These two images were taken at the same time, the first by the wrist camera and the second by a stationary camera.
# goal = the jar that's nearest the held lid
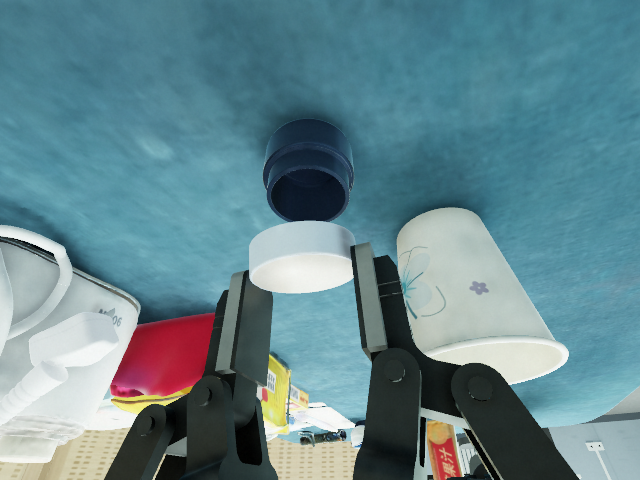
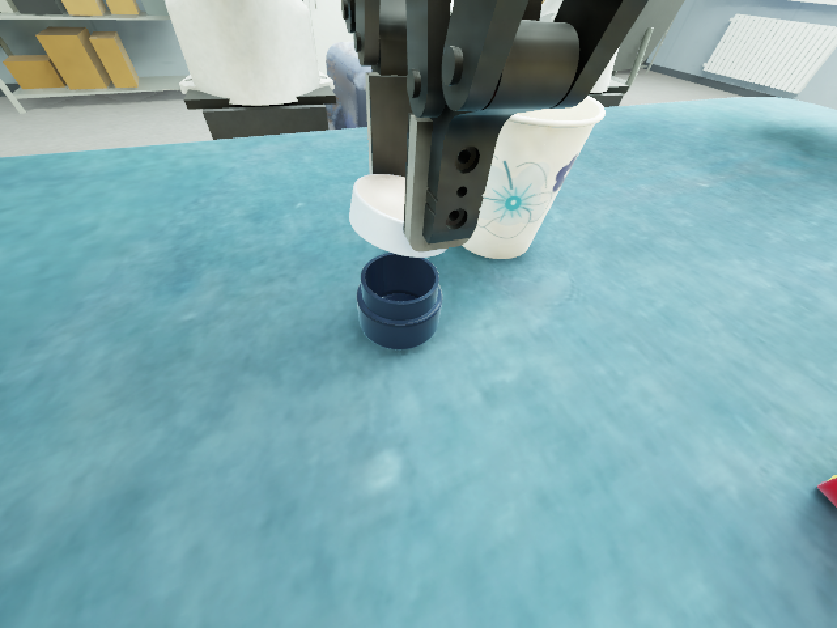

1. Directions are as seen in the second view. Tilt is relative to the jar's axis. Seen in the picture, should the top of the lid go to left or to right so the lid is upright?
left
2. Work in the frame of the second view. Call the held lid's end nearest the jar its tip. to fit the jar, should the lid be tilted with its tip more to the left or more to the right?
right
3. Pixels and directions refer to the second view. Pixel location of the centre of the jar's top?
(400, 275)
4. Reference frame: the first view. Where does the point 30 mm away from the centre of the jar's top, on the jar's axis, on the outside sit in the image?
(307, 254)
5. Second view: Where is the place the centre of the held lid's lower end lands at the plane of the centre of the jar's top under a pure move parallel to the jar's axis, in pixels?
(400, 278)
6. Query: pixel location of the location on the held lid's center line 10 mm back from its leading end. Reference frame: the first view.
(304, 271)
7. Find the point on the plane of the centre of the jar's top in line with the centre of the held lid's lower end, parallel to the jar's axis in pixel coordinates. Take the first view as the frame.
(304, 198)
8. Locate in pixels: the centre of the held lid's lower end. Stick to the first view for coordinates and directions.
(302, 246)
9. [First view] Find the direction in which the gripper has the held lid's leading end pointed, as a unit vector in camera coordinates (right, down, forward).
[-0.10, -0.89, 0.44]
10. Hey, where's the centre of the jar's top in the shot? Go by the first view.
(308, 198)
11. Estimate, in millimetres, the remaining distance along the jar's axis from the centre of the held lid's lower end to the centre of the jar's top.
26.6 mm
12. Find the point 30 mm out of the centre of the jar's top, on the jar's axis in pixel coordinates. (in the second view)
(401, 217)
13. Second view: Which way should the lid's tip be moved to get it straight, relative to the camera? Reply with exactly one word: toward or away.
away
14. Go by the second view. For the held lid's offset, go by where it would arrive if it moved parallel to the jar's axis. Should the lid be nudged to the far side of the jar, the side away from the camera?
Yes
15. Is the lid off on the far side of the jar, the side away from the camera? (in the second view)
No
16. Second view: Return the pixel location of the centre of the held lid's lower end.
(401, 227)
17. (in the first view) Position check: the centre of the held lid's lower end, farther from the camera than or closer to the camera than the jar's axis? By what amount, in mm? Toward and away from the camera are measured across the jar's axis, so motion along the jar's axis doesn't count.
0.0 mm
